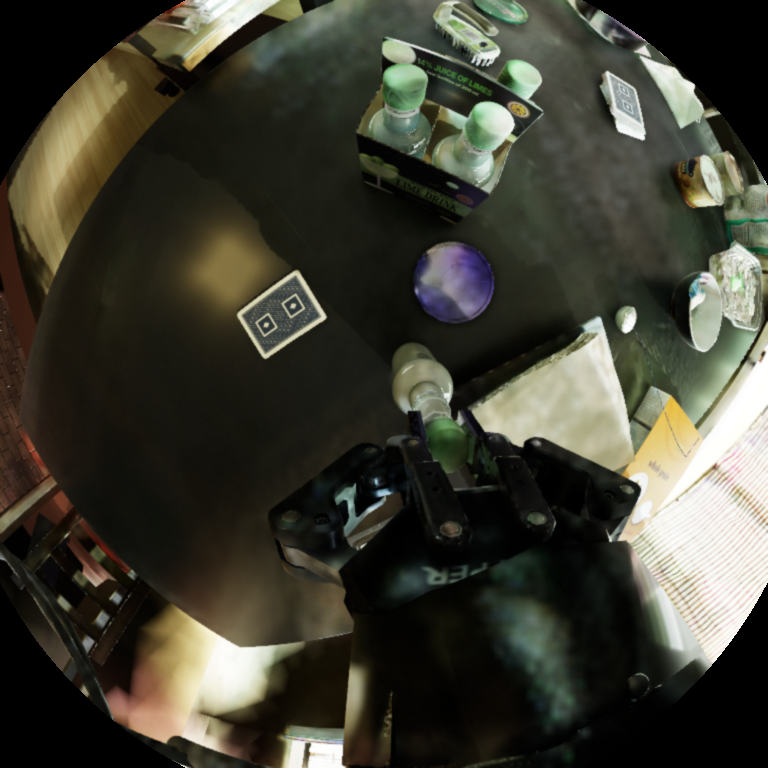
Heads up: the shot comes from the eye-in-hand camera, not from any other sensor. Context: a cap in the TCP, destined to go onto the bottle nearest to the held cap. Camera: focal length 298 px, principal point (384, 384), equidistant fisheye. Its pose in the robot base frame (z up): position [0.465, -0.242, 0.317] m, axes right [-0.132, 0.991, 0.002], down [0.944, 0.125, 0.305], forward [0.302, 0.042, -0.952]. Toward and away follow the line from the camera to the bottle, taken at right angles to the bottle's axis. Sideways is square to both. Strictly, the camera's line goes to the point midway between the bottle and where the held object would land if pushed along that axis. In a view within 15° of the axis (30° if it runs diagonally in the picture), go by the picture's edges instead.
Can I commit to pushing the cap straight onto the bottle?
No. Tilt the cap's back end 7.9° to the far side, pivoting on its leading end. Shift the cap 5 mm to the near side. Then slide it straight on.
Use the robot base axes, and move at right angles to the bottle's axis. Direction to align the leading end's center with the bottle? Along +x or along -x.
-x
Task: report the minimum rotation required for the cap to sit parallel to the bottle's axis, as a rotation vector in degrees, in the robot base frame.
[-2, 8, 0]
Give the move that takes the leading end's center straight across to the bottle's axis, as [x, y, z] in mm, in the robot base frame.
[-4.3, -1.9, 0.0]
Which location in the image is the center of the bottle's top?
(437, 426)
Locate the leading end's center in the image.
(440, 437)
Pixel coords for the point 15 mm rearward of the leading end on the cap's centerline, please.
(444, 446)
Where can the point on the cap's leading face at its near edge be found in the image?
(432, 417)
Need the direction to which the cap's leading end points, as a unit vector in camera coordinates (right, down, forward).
[0.02, -0.17, 0.99]
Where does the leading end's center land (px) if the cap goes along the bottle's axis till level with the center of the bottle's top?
(438, 433)
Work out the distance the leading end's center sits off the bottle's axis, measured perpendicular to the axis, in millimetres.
5
